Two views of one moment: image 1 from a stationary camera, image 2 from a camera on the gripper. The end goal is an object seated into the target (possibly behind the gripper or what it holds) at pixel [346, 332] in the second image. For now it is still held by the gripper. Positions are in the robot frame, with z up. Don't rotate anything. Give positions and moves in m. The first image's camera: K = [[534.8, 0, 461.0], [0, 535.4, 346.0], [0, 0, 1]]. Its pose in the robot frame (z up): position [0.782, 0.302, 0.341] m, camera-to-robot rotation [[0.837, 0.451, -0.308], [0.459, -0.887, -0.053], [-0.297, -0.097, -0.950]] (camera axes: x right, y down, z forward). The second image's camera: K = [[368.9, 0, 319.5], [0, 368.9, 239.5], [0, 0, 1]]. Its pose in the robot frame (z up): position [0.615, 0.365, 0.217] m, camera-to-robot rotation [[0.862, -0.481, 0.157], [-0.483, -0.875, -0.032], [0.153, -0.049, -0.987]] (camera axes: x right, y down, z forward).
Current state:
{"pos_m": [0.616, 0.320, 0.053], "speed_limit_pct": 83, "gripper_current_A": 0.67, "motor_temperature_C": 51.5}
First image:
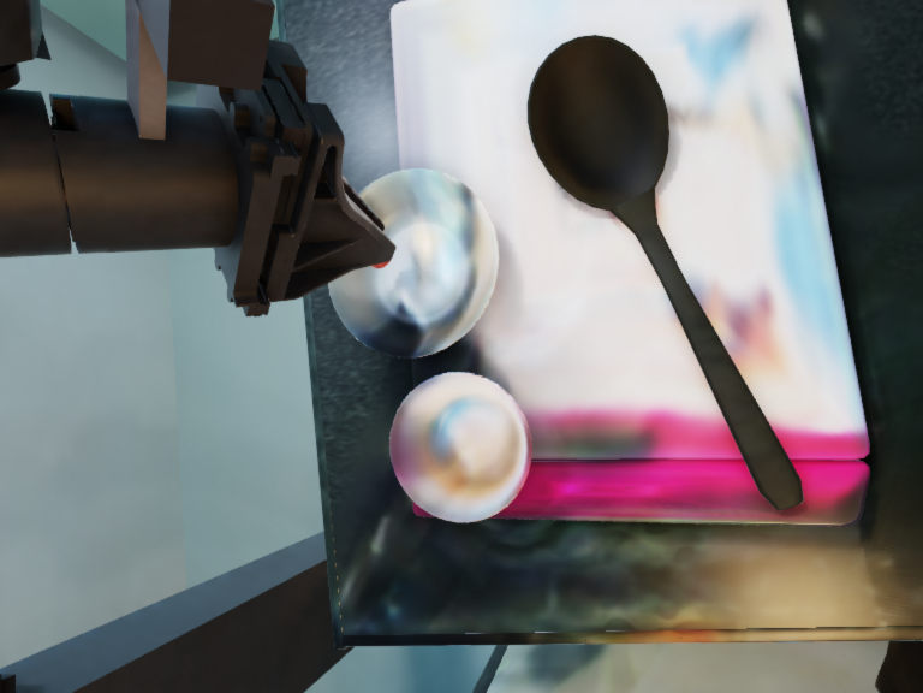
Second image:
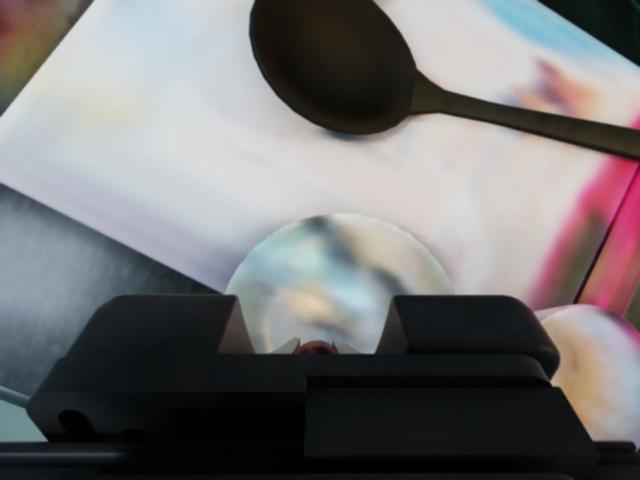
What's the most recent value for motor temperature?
51.5 C
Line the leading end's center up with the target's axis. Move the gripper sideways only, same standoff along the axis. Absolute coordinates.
[0.635, 0.323, 0.053]
